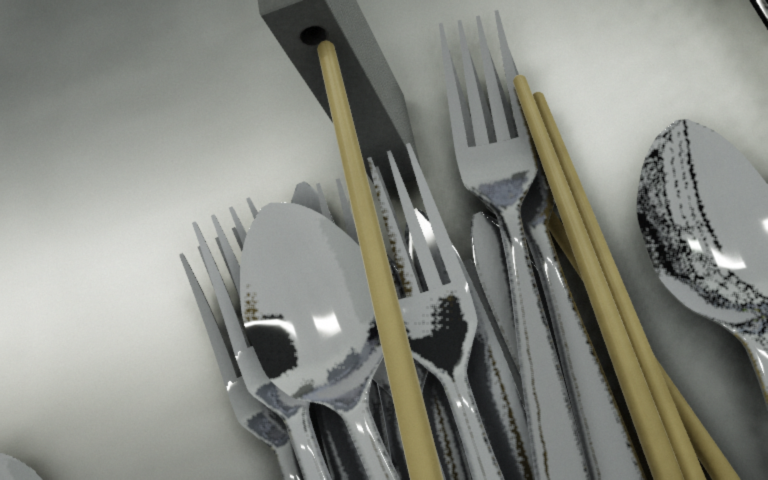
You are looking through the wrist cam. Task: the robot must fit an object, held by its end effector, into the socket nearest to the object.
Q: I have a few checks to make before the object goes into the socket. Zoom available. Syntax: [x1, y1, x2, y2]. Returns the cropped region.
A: [260, 20, 390, 150]
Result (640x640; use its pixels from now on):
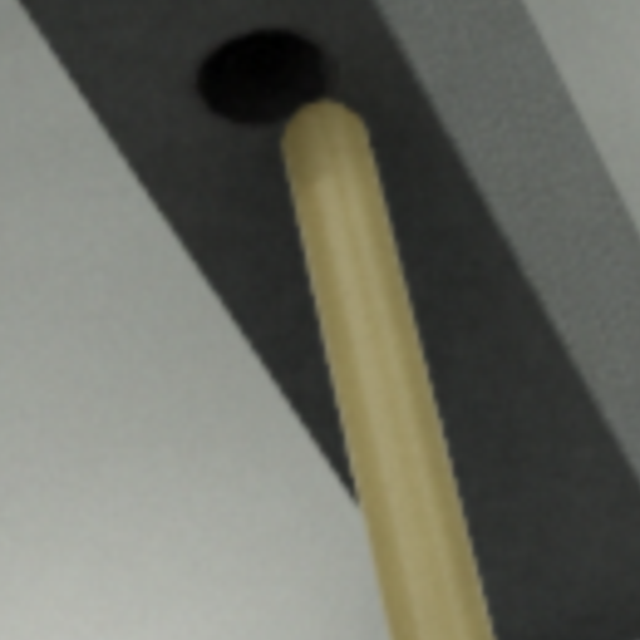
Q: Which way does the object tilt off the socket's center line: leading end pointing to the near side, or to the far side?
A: Near side
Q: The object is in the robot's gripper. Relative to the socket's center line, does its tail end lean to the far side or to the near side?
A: Far side
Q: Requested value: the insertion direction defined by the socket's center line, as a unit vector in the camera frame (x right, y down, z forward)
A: [-0.18, -0.87, 0.46]
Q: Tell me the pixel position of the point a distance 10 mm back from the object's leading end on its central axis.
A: (362,300)
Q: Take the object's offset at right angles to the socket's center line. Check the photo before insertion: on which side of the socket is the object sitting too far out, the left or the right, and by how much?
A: The right, 2.2 mm
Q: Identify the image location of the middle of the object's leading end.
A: (319,117)
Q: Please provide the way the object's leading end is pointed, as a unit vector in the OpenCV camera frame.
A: [-0.22, -0.92, 0.33]
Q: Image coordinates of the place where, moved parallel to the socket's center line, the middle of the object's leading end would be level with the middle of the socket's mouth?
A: (314,92)
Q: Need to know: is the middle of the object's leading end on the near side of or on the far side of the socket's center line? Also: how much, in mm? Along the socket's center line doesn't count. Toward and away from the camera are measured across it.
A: 1.6 mm to the far side
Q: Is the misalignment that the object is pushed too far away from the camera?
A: Yes
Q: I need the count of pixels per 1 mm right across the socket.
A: 21.5
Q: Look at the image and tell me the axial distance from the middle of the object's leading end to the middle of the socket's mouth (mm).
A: 1.5
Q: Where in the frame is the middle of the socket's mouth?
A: (263,78)
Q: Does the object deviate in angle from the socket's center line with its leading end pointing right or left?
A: Left
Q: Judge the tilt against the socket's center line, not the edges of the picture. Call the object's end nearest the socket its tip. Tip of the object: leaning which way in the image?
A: Left
